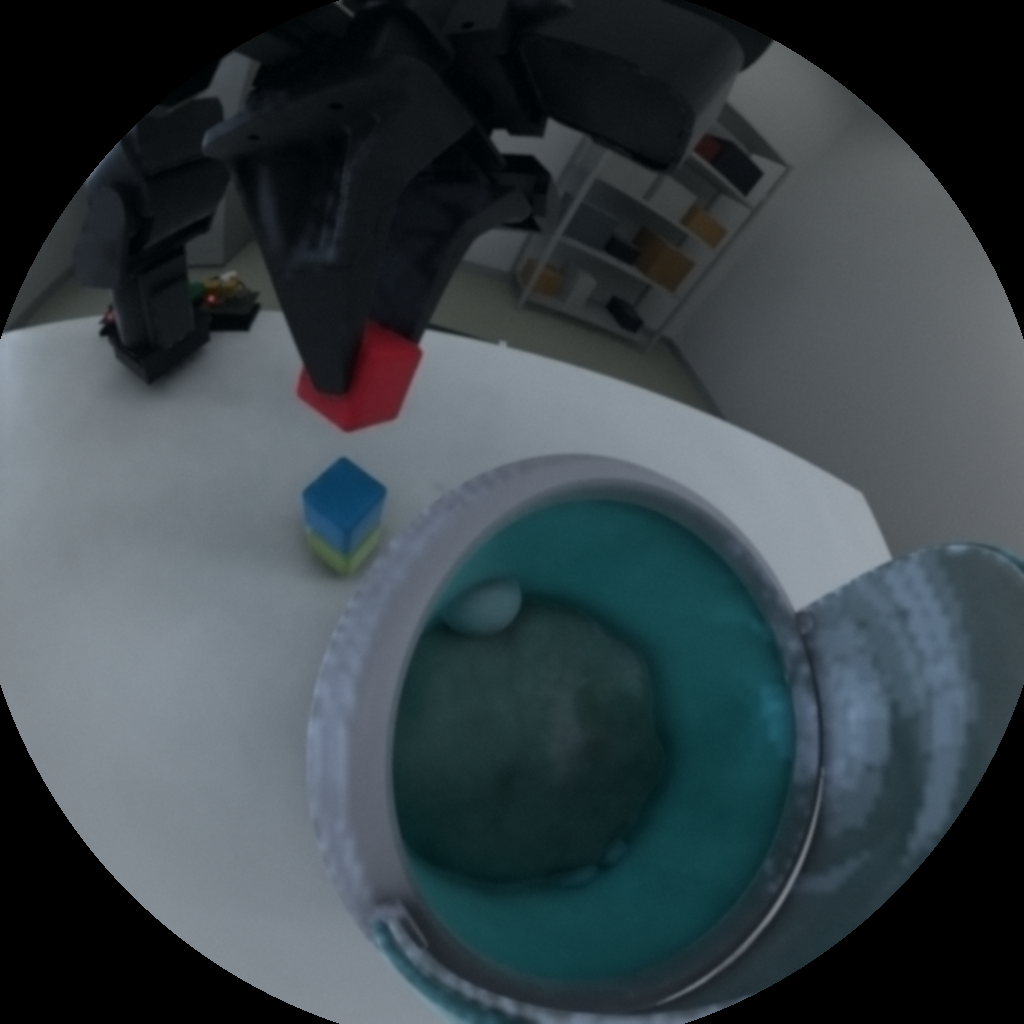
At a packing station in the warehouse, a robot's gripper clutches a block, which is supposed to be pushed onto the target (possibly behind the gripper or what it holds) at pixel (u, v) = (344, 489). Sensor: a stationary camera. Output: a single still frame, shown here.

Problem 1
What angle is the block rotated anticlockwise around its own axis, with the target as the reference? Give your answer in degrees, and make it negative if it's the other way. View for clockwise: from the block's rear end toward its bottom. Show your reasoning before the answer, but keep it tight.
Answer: Across its bottom, its midline runs from (320, 391) to (373, 429)
Matched to the target, that would run from (318, 392) to (376, 428)
So it's rolled about 6° clockwise
So: -6
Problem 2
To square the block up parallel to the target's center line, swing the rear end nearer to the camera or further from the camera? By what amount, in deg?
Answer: Nearer, 20°
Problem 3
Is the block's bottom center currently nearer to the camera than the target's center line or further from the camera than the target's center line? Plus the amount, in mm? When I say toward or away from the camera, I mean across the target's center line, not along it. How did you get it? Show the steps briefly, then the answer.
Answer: Bottom at (345, 409), target at (344, 489)
Gap along the axis ≈ 38.2 mm
Pushed straight on, it lands at (340, 479)
Its miss has a component of 9.6 px further from the camera
Scale that way ≈ 2.14 px/mm
Offset = 9.6 / 2.14 = 4.5 mm
So: Further, 4.5 mm
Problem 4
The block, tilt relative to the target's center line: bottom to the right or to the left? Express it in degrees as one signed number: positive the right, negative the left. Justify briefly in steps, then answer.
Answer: Bottom at (345, 409)
20 mm back along its center line: (364, 350)
If it were straight, that would be at (352, 358)
The difference has a component of 11.5 px to the right
At about 3.43 px/mm, that's 11.5 / 3.43 = 3.4 mm
Its rear end leans asin(3.4 / 20) = 10° that way, so its bottom points to the left
So: -10
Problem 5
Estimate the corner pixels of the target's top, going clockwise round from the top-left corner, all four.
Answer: (300, 491), (343, 453), (388, 487), (347, 529)
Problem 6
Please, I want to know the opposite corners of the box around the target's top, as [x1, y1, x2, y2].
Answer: [300, 453, 388, 529]
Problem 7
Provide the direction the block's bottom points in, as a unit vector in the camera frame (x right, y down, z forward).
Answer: [-0.46, 0.74, 0.49]
